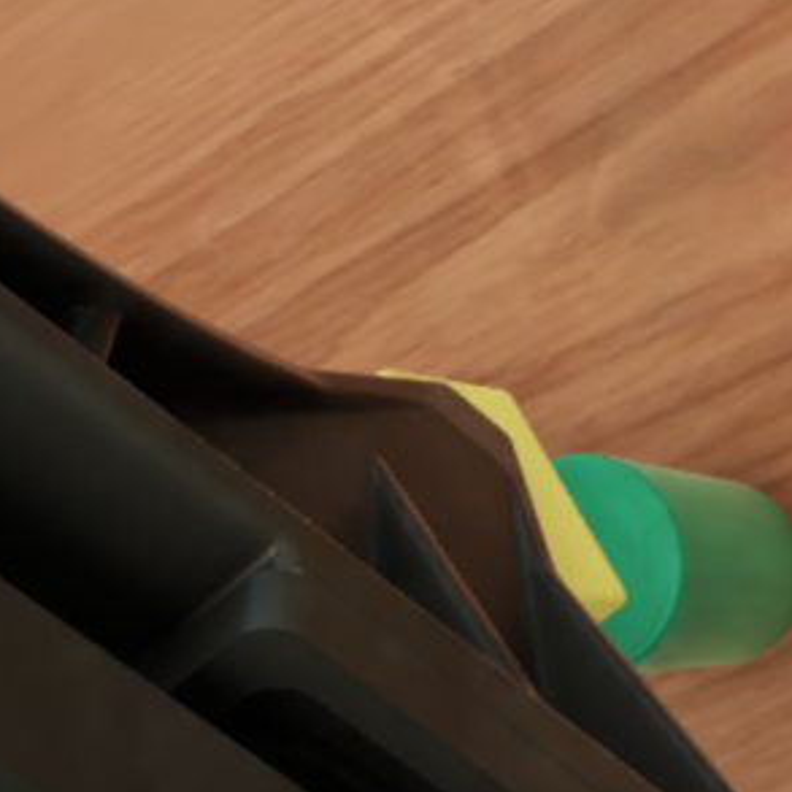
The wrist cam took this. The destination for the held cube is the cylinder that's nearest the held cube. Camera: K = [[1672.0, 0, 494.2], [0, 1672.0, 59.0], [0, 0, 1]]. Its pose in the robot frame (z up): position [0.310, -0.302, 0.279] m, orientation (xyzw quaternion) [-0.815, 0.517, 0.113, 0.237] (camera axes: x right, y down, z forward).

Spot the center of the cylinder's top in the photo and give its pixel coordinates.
(578, 563)

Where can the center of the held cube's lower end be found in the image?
(485, 557)

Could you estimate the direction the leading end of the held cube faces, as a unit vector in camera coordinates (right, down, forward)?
[0.51, 0.24, 0.83]

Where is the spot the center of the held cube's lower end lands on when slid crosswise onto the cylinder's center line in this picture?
(507, 561)

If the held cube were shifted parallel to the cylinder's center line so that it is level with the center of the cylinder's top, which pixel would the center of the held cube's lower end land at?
(558, 559)

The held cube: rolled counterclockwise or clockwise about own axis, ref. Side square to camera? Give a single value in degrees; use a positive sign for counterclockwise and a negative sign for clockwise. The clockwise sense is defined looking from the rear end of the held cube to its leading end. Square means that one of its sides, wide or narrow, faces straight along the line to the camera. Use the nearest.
+32

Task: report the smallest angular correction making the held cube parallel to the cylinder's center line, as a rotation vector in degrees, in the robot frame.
[4, 4, 0]

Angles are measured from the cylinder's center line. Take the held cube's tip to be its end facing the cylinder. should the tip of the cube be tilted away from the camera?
yes

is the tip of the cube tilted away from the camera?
no

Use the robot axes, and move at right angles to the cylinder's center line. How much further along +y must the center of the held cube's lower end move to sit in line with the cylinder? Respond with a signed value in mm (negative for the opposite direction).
-3

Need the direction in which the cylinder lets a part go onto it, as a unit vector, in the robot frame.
[0.00, 0.00, -1.00]

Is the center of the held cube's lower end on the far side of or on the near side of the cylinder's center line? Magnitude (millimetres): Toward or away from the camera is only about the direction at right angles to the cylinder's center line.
Far side, 3 mm

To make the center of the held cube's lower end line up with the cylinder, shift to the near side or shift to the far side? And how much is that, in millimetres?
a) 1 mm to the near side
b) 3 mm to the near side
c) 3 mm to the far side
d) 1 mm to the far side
b

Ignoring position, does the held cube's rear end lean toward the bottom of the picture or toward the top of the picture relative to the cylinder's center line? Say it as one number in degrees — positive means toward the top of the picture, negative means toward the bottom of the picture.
-1
